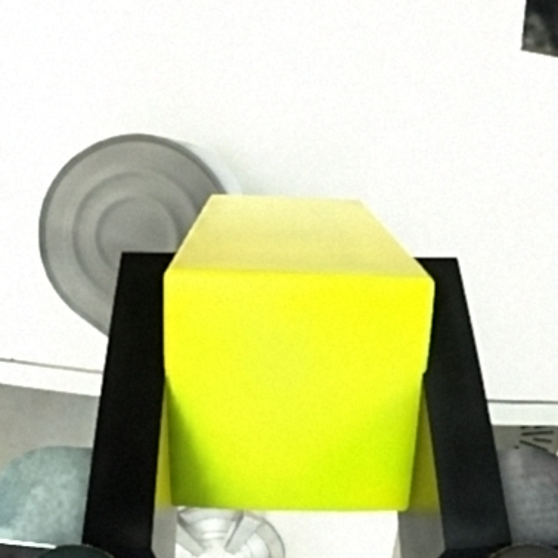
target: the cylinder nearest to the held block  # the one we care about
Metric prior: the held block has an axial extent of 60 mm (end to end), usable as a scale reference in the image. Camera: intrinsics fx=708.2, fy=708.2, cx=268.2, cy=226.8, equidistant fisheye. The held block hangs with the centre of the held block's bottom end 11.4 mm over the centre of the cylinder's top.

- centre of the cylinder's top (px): (133, 241)
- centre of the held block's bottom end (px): (284, 272)
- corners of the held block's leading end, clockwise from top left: (210, 193), (363, 199), (354, 346), (207, 341)
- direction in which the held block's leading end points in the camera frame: [0.00, -0.18, 0.98]
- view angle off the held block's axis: 14 deg
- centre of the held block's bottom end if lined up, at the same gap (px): (122, 248)
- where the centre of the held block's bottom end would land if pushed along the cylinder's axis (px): (282, 263)
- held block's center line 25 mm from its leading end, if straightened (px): (288, 298)
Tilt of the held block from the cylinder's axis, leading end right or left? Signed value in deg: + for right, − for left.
0
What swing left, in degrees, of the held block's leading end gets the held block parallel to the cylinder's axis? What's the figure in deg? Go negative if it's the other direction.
0
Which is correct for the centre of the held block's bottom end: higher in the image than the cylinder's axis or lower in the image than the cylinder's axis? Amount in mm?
5 mm lower
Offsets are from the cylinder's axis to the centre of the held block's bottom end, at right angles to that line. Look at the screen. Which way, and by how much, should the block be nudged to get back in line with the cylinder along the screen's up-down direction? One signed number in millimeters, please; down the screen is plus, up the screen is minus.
-5 mm
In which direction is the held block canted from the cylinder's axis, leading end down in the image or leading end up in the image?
up
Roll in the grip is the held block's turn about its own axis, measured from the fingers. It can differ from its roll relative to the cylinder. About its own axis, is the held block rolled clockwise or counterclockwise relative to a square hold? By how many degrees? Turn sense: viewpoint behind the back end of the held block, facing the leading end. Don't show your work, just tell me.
1 deg clockwise
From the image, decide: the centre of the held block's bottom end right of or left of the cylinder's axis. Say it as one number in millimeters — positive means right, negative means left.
31
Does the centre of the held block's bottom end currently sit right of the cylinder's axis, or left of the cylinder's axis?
right
